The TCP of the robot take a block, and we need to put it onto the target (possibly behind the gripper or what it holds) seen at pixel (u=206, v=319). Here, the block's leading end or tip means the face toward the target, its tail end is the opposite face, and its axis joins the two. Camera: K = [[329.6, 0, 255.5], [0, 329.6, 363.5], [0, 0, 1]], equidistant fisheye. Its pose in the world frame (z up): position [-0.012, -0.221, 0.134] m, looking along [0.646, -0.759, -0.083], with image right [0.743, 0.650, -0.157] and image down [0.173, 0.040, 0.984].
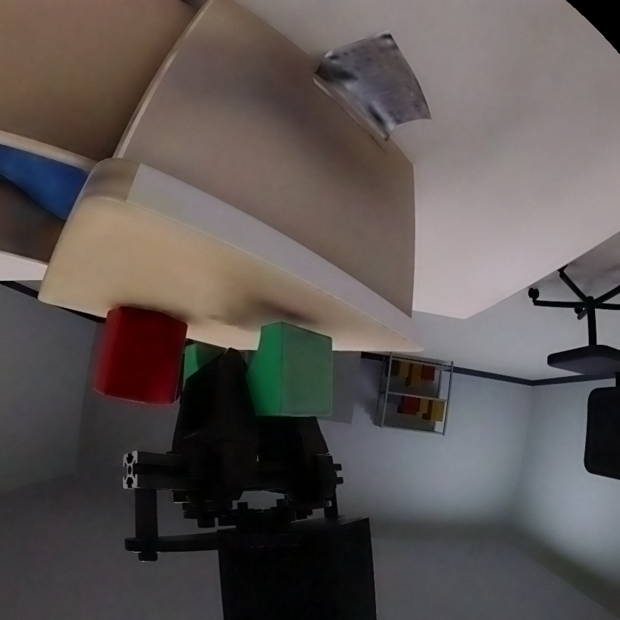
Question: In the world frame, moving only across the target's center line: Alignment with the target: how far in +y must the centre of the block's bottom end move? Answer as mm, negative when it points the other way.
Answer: -27
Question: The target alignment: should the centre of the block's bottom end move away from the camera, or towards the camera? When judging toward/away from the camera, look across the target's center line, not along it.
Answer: Away
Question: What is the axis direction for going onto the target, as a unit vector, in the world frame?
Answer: [0.00, 0.00, -1.00]
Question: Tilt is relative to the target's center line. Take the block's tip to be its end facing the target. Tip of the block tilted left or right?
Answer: Left
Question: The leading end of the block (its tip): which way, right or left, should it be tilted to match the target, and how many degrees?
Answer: Right, 7°
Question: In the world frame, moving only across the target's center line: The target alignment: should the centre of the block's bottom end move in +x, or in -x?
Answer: -x
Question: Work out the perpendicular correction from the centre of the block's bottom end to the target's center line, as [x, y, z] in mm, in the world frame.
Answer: [-7.3, -27.2, 0.0]
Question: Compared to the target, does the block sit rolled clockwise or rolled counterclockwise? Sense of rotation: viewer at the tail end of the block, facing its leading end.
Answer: Clockwise
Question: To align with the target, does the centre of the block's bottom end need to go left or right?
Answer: Left
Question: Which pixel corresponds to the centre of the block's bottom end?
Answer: [252, 340]
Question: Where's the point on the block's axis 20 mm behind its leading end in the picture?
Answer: [251, 389]
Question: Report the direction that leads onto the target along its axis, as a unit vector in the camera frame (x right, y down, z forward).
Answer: [0.16, -0.98, 0.08]
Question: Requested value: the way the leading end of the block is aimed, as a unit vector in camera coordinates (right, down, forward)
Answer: [0.02, -0.99, 0.15]
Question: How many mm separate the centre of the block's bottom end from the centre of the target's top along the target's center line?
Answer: 9 mm
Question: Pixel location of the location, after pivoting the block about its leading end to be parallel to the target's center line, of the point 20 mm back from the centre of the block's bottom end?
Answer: [244, 389]
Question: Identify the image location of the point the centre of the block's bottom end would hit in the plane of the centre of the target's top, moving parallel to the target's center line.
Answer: [255, 319]
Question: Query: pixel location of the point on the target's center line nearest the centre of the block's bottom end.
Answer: [202, 338]
